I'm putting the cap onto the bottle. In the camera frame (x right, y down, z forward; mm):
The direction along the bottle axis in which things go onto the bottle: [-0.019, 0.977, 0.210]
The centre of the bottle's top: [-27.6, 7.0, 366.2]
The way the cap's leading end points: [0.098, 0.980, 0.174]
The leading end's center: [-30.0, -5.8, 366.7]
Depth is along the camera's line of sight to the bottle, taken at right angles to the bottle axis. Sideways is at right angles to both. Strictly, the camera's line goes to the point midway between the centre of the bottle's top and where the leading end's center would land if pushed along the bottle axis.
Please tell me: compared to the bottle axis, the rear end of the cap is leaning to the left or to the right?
left
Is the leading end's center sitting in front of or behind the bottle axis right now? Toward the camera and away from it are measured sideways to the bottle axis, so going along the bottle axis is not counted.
behind
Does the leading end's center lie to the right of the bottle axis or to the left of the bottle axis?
left
